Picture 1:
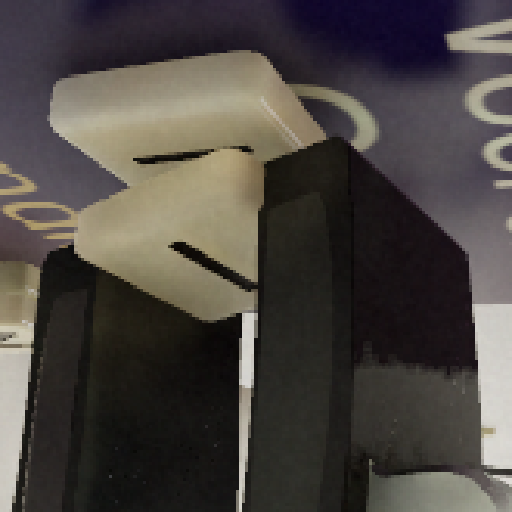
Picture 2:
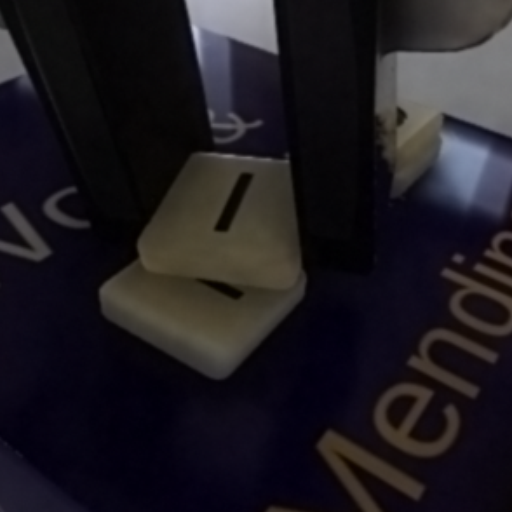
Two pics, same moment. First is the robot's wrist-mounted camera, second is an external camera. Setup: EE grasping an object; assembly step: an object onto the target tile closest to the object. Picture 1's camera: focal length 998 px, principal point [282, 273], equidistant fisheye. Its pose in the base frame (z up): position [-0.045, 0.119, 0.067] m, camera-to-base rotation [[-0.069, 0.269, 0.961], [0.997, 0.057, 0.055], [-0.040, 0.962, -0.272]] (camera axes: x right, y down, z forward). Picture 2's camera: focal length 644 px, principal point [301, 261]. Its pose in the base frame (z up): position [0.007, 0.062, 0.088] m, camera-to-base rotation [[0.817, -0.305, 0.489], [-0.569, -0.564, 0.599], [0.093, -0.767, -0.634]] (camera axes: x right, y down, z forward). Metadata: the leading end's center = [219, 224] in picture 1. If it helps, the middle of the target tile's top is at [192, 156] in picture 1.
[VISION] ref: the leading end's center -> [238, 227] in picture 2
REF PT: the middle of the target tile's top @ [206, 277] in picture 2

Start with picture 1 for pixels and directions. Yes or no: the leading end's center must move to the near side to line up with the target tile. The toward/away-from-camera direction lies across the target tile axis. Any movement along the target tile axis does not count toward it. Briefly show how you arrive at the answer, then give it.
Picture 1: leading end at [219, 224], target tile at [192, 156]
Picture 2: leading end at [238, 227], target tile at [206, 277]
Let g be the gap along the axis, d the offset away from picture 1's camera, and s the offset to the right in picture 1
s ≈ 2.8 mm
In picture 1 it looks 5.9 mm out along the axis: 0.93 g + 0.38 d - 0.01 s = 5.9
In picture 2 it looks 4.1 mm across the axis (right is positive): 0.89 d - 0.45 s = 4.1
Solving: g = 3.9 mm, d = 6.0 mm
Answer: Yes
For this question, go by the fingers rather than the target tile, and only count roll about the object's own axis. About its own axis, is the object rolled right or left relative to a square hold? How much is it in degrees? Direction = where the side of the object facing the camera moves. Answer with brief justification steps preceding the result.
Across its leading end, its midline runs from [143, 252] to [304, 192]
Square in the fingers, that would run from [142, 251] to [306, 193]
So it's rolled about 1° left
Answer: 1° left
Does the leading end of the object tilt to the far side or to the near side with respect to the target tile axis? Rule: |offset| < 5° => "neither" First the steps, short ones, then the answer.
If it were straight, the object would be seen about 72° from end-on
It's seen about 61° from end-on
Its back end leans 72 - 61 = 11° to the near side, so its leading end points to the far side
Answer: Far side
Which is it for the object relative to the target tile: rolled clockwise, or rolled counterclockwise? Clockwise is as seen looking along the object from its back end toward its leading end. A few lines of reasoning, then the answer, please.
Across its leading end, its midline runs from [143, 252] to [304, 192]
Matched to the target tile, that would run from [125, 239] to [320, 208]
So it's rolled about 18° counterclockwise
Answer: Counterclockwise
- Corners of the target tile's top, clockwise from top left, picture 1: [38, 126], [256, 96], [332, 185], [144, 203]
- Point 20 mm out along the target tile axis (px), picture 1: [176, 386]
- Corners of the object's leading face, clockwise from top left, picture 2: [194, 173], [328, 187], [293, 293], [139, 271]
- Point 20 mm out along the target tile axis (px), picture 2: [206, 134]
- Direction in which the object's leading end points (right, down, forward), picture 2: [0.06, 0.70, 0.71]
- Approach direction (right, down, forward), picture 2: [-0.09, 0.77, 0.63]
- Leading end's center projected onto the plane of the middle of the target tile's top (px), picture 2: [238, 251]
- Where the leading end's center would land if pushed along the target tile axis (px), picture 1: [221, 183]
